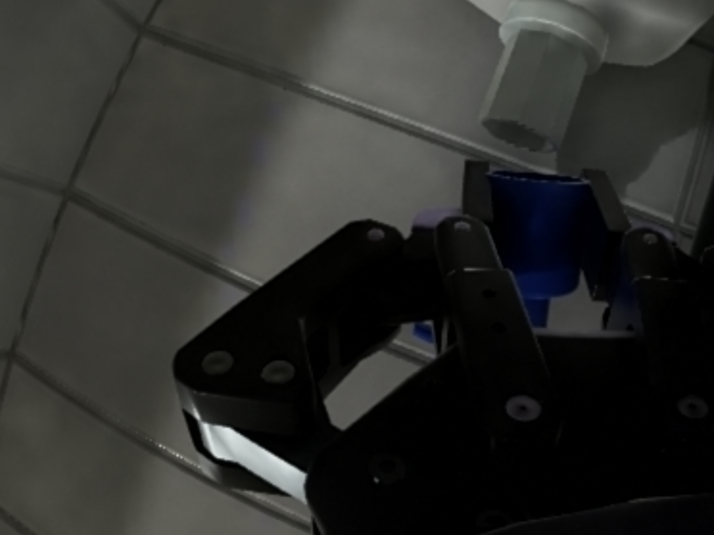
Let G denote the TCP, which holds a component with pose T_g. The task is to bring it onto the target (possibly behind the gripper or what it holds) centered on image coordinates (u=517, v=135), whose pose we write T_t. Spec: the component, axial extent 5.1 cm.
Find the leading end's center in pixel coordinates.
x=537, y=176
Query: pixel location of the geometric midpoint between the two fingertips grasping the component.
x=530, y=195
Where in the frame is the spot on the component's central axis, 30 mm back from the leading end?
x=527, y=281
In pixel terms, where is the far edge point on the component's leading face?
x=533, y=172
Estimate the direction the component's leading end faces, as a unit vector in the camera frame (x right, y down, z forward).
[0.07, -0.99, -0.07]
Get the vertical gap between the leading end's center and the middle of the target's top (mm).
9.8 mm
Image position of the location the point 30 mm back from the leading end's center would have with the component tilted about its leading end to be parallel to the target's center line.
x=499, y=278
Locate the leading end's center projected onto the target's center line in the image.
x=505, y=166
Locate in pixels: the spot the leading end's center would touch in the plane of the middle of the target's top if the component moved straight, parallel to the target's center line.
x=548, y=144
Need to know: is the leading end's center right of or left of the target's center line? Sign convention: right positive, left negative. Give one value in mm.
9.2
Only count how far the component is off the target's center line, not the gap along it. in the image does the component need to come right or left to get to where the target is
left
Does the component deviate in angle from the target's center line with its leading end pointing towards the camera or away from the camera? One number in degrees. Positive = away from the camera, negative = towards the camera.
-18
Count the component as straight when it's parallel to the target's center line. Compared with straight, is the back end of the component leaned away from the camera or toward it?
Away from the camera
